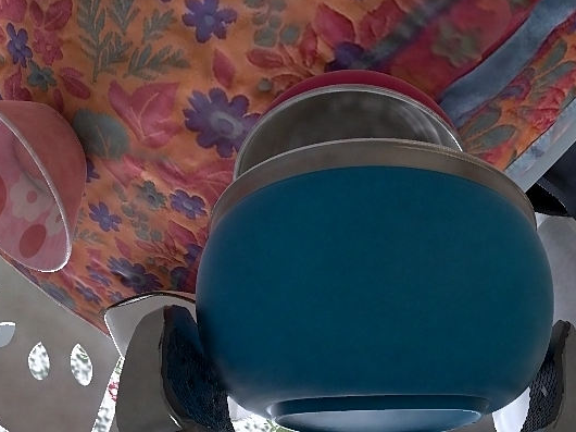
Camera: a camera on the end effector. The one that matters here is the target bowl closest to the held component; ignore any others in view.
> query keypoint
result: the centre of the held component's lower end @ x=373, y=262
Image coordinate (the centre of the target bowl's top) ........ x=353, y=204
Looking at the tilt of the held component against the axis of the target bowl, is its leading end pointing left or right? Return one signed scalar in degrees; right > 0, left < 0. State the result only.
0

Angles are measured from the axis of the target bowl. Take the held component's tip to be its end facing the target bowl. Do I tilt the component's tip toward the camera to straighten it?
No.

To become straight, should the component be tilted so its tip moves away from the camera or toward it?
It should be tilted so its tip moves away from the camera.

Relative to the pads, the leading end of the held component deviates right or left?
Left

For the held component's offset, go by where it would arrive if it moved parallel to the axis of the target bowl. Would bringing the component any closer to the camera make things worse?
Yes

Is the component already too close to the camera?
Yes
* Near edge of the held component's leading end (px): x=380, y=135
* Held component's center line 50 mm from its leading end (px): x=377, y=392
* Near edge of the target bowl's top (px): x=353, y=85
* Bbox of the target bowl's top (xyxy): [232, 85, 475, 288]
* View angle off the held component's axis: 58°
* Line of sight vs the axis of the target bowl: 36°
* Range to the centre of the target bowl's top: 19.5 cm

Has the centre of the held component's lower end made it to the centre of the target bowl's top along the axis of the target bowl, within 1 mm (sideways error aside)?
No
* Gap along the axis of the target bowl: 50.4 mm
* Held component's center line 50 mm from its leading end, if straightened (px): x=378, y=378
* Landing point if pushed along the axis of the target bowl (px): x=371, y=189
